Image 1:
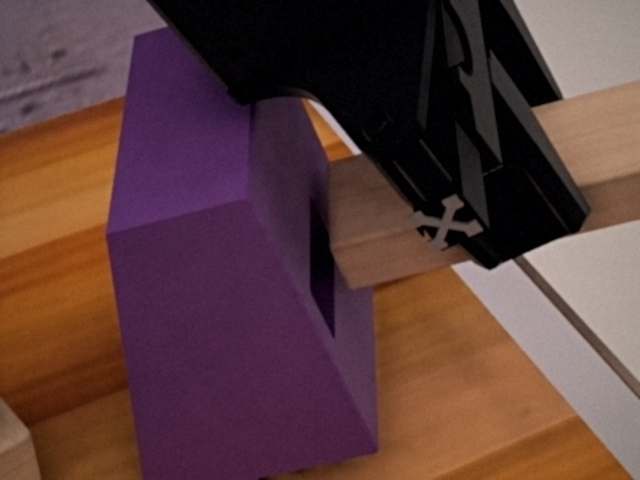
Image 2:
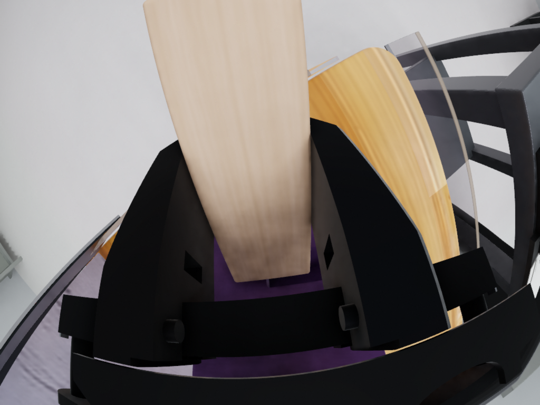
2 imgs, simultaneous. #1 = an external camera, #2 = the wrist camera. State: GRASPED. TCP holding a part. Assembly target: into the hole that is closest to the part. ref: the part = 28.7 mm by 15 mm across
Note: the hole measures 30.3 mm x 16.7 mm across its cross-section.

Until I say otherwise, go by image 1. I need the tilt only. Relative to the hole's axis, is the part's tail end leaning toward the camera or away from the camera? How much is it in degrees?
Away, 1 degree
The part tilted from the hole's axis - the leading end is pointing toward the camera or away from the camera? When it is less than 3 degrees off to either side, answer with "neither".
neither
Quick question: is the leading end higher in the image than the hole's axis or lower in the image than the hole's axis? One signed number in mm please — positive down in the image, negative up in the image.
-8.2
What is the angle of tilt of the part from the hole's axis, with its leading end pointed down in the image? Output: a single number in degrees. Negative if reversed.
0
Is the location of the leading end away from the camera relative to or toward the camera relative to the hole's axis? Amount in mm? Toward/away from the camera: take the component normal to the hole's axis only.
Away, 9.6 mm
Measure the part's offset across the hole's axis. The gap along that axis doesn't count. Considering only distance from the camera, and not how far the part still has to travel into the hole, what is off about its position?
It is too far from the camera
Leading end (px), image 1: (337, 225)
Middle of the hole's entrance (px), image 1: (322, 266)
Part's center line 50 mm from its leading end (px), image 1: (553, 170)
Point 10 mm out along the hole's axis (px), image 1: (365, 256)
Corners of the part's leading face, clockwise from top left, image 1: (325, 160), (345, 205), (349, 292), (327, 247)
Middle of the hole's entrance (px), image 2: (302, 265)
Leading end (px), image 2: (270, 263)
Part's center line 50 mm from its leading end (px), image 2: (248, 147)
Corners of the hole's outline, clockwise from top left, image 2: (264, 253), (333, 243), (344, 276), (266, 287)
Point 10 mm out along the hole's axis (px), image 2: (302, 250)
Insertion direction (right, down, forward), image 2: [0.10, 0.75, 0.65]
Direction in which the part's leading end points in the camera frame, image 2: [0.11, 0.75, 0.65]
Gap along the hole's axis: 3.4 mm
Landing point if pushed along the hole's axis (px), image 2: (271, 268)
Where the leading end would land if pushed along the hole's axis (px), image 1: (322, 229)
